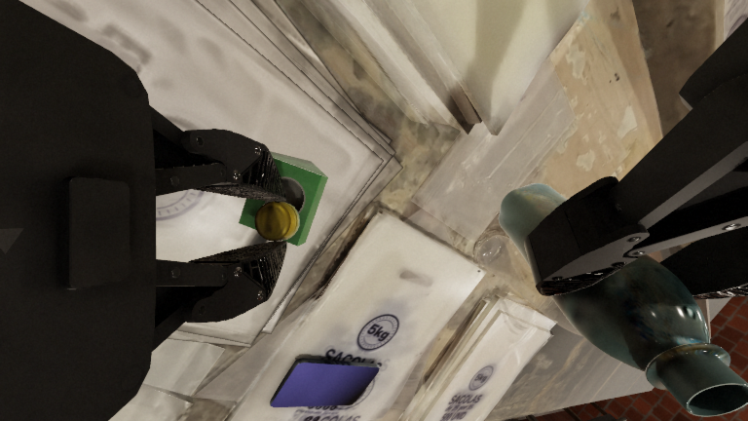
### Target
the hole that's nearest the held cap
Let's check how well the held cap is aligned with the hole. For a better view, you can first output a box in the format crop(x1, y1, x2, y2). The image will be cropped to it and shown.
crop(220, 160, 350, 290)
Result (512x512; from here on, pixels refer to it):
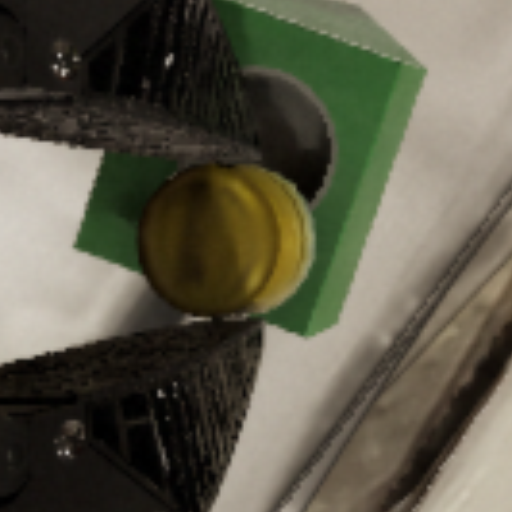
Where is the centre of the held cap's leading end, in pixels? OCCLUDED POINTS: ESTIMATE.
(243, 240)
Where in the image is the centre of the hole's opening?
(255, 149)
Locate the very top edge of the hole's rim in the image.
(246, 73)
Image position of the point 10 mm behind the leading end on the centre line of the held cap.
(217, 240)
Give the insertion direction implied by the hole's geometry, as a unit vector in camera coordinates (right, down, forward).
[0.09, -0.05, 0.99]
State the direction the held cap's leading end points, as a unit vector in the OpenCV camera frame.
[0.12, 0.03, 0.99]
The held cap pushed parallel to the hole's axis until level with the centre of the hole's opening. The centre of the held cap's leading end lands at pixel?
(250, 238)
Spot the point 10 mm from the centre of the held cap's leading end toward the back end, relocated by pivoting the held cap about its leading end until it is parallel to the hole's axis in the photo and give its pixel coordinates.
(219, 245)
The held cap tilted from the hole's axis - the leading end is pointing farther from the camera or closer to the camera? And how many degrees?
Closer, 1.5°
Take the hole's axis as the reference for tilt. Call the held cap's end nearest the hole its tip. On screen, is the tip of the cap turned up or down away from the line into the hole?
down
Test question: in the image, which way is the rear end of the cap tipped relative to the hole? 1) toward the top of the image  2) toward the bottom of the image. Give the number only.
1
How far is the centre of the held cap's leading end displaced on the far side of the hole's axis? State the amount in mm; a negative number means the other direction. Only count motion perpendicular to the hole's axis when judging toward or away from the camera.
3.2
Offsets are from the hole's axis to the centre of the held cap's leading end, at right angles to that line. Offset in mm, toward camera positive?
-3.2 mm
